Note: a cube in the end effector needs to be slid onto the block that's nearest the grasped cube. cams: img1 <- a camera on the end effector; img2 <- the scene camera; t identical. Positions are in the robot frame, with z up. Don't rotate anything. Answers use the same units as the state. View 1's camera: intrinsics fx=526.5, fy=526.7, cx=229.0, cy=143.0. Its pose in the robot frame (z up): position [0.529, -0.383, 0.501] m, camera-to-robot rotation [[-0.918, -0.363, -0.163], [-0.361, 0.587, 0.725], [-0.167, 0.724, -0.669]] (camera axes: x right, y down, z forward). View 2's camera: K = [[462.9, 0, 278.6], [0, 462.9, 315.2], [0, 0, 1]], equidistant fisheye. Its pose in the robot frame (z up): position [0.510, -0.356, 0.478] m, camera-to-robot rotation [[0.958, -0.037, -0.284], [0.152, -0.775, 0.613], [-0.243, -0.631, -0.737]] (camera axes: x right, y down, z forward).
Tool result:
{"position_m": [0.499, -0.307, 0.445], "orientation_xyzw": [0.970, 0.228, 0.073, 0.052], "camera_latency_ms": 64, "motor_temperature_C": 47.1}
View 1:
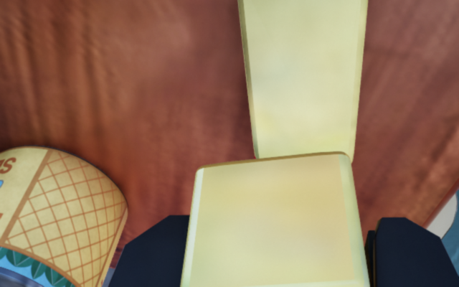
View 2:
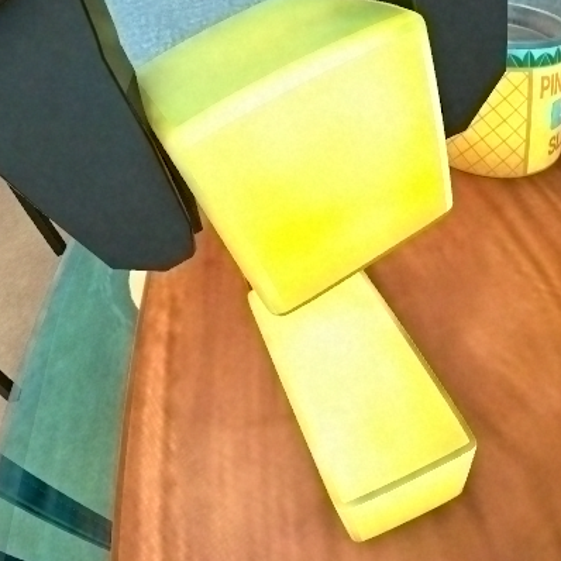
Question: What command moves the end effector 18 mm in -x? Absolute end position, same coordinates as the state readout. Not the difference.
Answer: [0.481, -0.307, 0.445]
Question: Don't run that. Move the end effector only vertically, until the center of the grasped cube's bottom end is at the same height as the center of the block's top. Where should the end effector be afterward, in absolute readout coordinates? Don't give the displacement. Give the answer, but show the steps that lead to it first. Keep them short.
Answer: Now at [0.499, -0.307, 0.445]
Move by [0.000, 0.000, -0.036]
x: 0.499 + 0.000 = 0.499
y: -0.307 + 0.000 = -0.307
z: 0.445 - 0.036 = 0.409
So: [0.499, -0.307, 0.409]
